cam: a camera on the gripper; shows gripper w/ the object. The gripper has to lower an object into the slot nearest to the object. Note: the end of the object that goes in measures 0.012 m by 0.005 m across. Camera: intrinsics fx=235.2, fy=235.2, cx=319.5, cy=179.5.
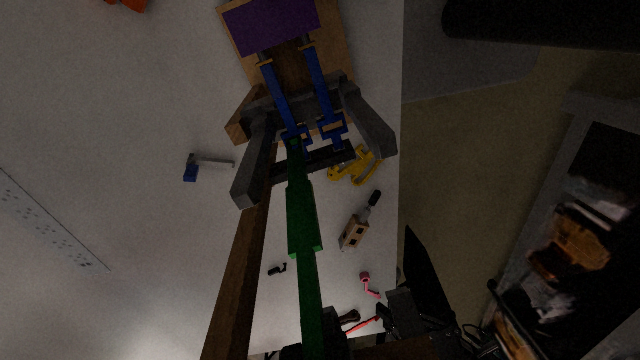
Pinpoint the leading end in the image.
(293, 136)
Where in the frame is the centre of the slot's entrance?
(296, 139)
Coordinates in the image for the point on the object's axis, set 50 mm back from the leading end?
(298, 178)
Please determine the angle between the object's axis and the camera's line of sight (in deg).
31 deg
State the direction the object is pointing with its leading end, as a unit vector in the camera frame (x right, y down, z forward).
[-0.14, -0.66, 0.74]
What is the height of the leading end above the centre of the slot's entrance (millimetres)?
2 mm
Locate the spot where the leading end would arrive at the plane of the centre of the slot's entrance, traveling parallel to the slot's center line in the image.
(293, 136)
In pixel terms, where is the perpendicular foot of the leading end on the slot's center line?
(296, 140)
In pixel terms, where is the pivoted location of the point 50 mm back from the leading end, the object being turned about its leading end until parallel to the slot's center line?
(293, 169)
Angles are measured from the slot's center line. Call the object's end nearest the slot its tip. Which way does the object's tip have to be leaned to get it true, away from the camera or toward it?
Away
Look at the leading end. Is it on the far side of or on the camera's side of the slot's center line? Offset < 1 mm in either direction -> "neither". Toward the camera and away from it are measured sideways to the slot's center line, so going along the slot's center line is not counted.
Camera's side
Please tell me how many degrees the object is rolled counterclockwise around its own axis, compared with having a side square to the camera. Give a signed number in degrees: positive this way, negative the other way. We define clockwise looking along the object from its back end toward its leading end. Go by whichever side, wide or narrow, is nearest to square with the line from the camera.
+17
